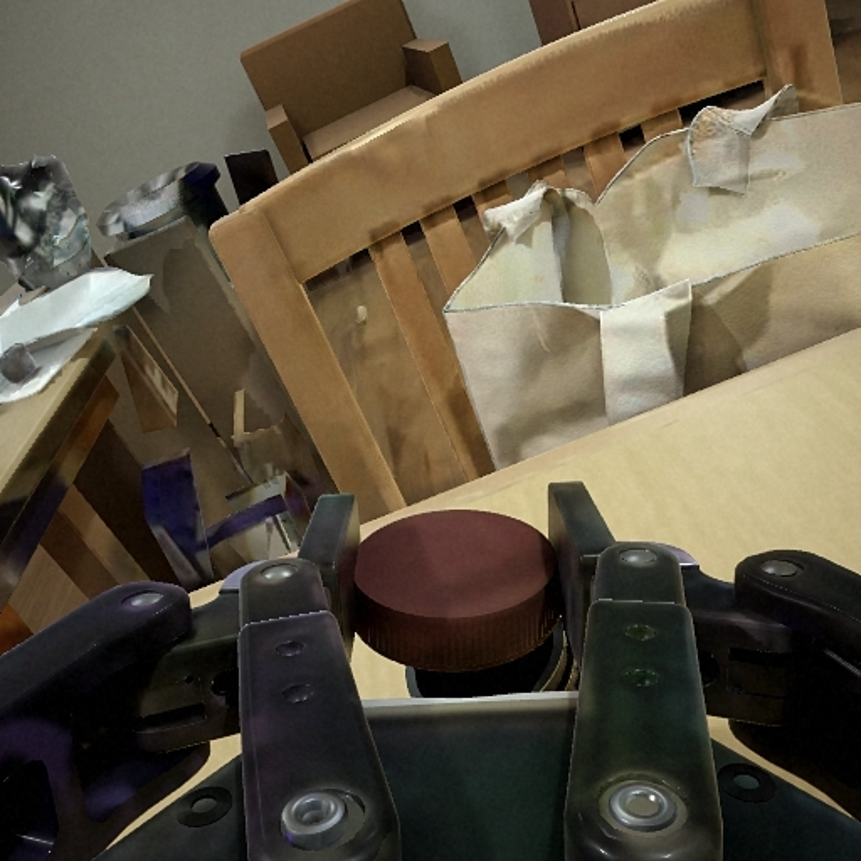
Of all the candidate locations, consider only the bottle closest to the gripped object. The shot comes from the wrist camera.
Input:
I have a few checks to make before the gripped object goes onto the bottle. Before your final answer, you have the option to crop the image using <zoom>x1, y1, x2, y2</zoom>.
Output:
<zoom>250, 470, 570, 790</zoom>
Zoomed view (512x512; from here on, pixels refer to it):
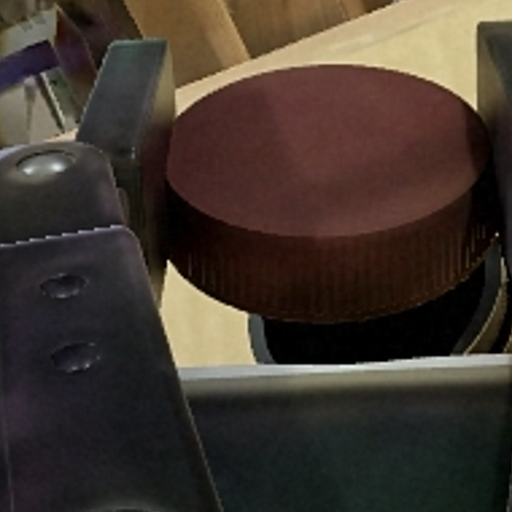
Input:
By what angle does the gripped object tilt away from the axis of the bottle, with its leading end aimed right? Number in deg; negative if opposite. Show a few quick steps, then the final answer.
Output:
Leading end at (328, 214)
10 mm back along its center line: (324, 144)
If it were straight, that would be at (297, 158)
The difference has a component of 30.4 px right
At about 8.31 px/mm, that's 30.4 / 8.31 = 3.7 mm
Its tail end leans asin(3.7 / 10) = 22° that way, so its leading end points left
So: -22
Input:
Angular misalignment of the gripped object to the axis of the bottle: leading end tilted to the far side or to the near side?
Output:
near side
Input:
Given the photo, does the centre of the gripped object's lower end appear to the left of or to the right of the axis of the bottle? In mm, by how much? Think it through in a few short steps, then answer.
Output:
Leading end at (328, 214), bottle at (370, 287)
Gap along the axis ≈ 14.5 mm
Pushed straight on, it lands at (368, 288)
Its miss has a component of 2.5 px left
Scale that way ≈ 7.73 px/mm
Offset = 2.5 / 7.73 = 0.3 mm
So: 0.3 mm left
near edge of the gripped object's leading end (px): (389, 316)
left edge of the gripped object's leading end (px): (162, 247)
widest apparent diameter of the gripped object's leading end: 337 px
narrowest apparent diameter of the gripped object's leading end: 195 px
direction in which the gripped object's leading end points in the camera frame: [0.05, 0.93, 0.37]
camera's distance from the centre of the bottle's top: 17.0 cm
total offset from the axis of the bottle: 0.3 mm
